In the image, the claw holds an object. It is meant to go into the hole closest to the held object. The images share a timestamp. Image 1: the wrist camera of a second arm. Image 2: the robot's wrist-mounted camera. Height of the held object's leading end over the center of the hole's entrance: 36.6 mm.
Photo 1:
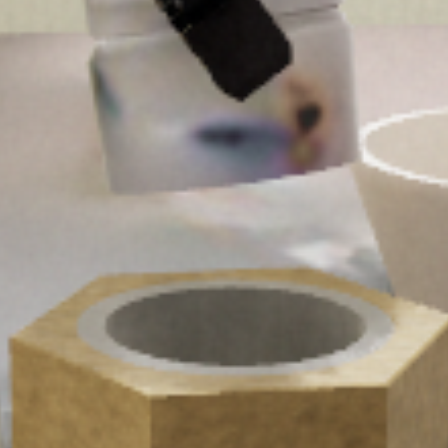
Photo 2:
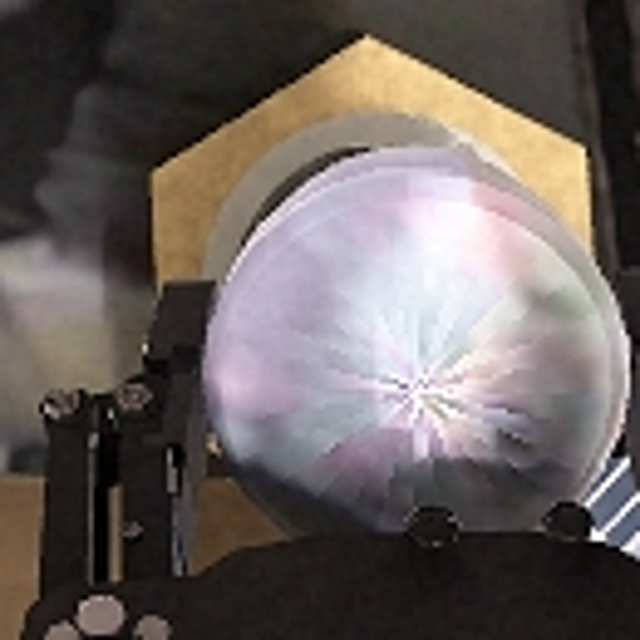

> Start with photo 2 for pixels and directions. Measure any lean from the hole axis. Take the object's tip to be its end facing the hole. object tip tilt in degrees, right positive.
10

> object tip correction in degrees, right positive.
-10

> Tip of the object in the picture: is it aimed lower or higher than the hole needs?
higher

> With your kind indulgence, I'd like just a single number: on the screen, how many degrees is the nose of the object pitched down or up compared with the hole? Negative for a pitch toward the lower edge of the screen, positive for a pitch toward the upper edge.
+7°
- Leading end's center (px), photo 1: (235, 173)
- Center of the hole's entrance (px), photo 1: (234, 325)
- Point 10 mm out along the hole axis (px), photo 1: (235, 284)
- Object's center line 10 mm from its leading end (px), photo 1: (229, 130)
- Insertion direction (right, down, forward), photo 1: [0.00, 0.91, 0.41]
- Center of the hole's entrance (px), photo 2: (383, 290)
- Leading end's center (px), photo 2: (413, 310)
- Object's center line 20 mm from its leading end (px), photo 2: (414, 337)
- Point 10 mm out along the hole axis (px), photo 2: (391, 294)
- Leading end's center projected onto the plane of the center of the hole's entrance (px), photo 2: (380, 291)
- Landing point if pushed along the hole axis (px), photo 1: (233, 324)

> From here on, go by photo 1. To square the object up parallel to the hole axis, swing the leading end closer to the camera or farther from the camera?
Farther
